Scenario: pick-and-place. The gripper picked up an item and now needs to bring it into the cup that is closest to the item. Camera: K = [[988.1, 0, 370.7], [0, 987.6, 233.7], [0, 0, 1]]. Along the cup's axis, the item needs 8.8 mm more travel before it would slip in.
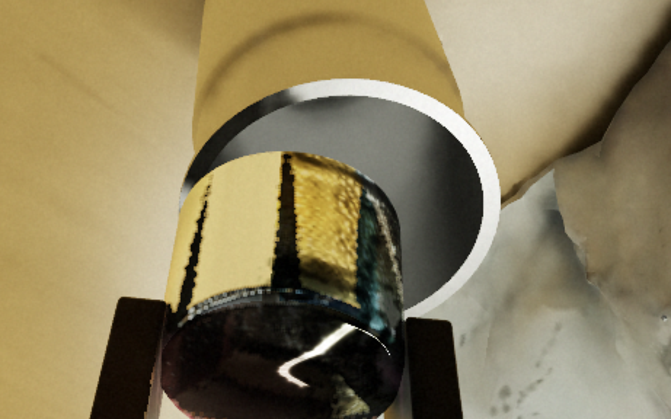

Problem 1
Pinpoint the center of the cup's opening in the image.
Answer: (341, 219)

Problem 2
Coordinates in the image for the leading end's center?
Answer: (290, 232)

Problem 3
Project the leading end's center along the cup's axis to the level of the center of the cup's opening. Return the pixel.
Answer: (288, 202)

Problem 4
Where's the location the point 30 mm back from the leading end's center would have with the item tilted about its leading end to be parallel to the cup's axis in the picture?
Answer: (298, 359)

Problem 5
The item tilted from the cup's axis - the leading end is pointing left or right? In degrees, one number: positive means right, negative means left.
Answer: +5.7

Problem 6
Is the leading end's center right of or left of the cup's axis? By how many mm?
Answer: Left, 9 mm

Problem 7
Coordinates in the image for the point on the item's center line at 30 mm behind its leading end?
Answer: (280, 378)

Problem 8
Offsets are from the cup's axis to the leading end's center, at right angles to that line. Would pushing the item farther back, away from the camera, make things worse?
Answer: No

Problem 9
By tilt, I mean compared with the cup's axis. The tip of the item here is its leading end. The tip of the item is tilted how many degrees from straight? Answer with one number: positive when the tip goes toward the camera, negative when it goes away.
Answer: +7.8°

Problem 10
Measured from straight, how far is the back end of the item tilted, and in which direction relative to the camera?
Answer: 7.8°, away from the camera

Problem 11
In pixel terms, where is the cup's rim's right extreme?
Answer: (483, 205)
